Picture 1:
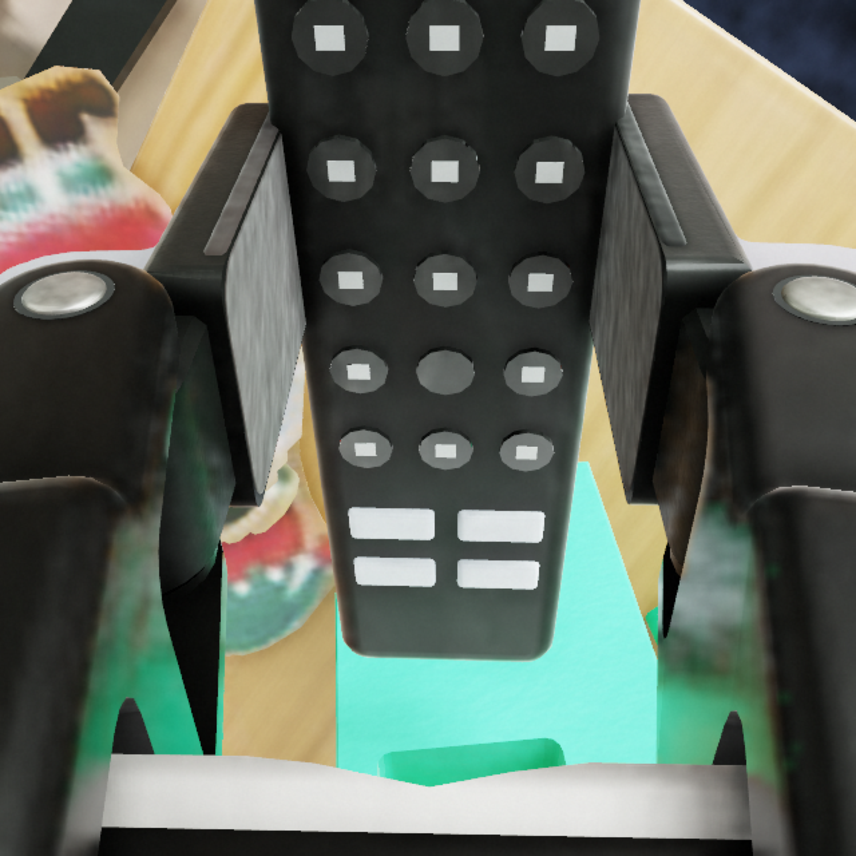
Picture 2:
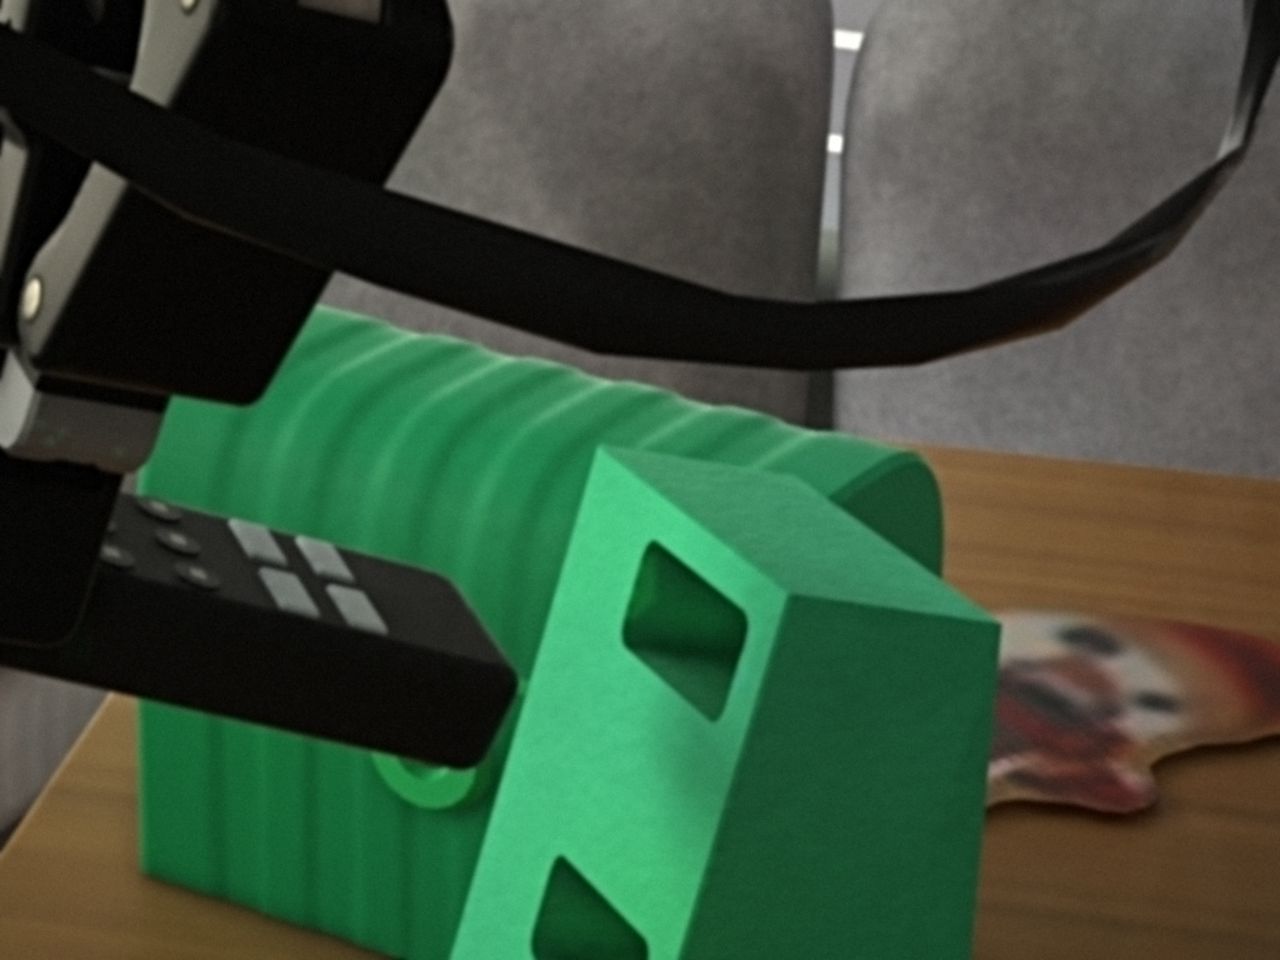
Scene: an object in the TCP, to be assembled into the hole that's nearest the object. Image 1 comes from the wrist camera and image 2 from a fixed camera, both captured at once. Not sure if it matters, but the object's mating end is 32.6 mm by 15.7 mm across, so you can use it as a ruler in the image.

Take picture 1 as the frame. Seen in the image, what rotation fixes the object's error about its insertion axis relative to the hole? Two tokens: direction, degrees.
anticlockwise 7.4
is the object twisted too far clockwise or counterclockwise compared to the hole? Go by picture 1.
clockwise
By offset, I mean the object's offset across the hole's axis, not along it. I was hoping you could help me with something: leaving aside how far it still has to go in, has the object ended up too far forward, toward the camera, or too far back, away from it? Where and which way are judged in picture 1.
back
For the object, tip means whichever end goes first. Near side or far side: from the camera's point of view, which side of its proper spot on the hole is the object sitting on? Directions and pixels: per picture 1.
Far side
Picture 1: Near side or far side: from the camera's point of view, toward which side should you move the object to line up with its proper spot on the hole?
Near side
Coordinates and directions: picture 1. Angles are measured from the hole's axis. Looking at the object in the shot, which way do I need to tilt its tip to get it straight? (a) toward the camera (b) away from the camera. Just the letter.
a
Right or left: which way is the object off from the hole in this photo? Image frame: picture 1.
It's off to the left.
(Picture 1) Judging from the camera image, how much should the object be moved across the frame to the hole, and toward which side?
4 mm toward the right
